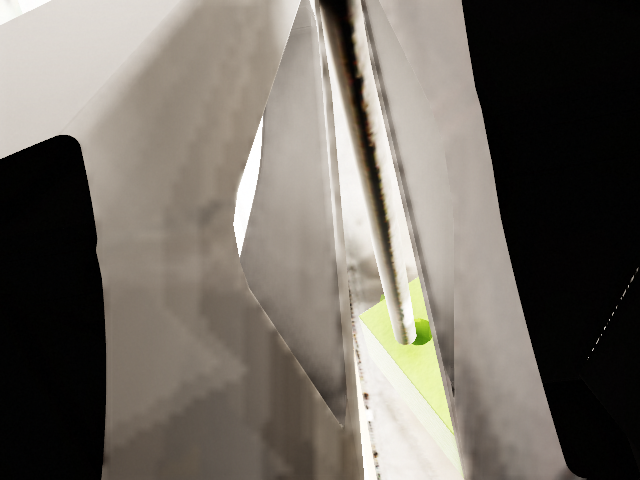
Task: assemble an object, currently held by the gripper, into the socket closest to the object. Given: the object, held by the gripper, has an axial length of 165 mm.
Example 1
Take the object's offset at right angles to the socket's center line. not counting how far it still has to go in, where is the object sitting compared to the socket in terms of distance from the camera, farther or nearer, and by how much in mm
nearer, 5.2 mm
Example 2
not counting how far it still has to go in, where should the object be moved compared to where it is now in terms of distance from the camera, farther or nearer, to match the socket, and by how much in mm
farther, 5.2 mm
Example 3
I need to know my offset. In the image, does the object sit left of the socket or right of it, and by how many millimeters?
Left of it, 4.2 mm
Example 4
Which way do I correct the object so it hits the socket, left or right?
right
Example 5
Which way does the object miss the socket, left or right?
left
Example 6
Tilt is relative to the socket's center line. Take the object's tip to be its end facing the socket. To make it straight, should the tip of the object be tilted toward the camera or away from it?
The tip should be tilted 6° toward the camera.
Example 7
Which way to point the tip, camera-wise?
Toward the camera.
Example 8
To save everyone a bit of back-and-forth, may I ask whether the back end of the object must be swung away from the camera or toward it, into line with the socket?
Away
